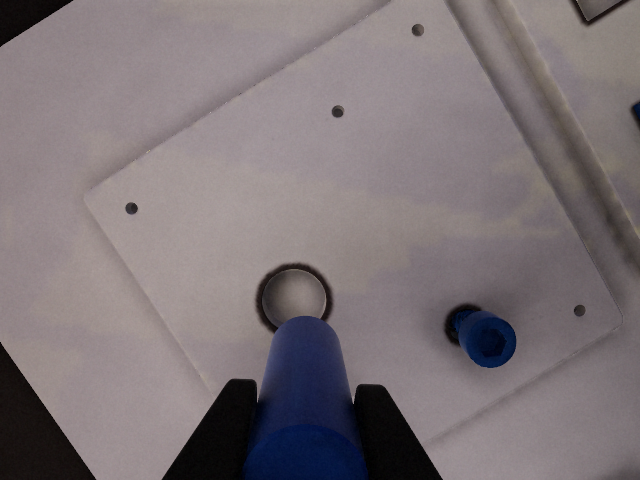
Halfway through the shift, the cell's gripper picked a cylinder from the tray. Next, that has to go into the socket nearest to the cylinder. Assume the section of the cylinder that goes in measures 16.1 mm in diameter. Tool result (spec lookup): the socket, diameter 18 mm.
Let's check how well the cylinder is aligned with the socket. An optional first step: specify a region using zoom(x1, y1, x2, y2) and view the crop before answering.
zoom(150, 170, 460, 480)
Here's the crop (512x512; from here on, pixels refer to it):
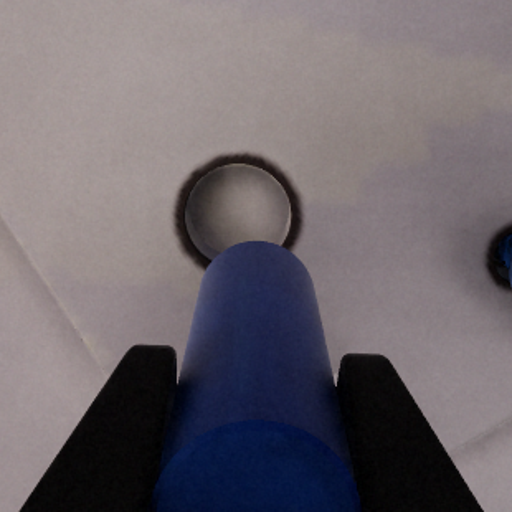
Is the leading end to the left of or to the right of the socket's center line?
right
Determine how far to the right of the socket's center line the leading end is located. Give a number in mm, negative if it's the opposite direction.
3.3
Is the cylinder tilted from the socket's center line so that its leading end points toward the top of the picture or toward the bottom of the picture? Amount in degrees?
up, 1.2 degrees
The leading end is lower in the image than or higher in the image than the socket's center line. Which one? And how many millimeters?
lower, 4.8 mm
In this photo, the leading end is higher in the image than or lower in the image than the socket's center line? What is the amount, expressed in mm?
lower, 4.8 mm
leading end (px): (257, 297)
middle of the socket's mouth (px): (238, 217)
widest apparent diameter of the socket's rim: 107 px
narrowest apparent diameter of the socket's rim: 104 px
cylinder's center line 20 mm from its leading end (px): (257, 359)
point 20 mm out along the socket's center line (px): (234, 247)
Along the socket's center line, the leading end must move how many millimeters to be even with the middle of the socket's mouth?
Hard to tell from nearly end-on: about 20 to 35 mm. A look from the side would settle it.
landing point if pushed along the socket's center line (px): (257, 244)
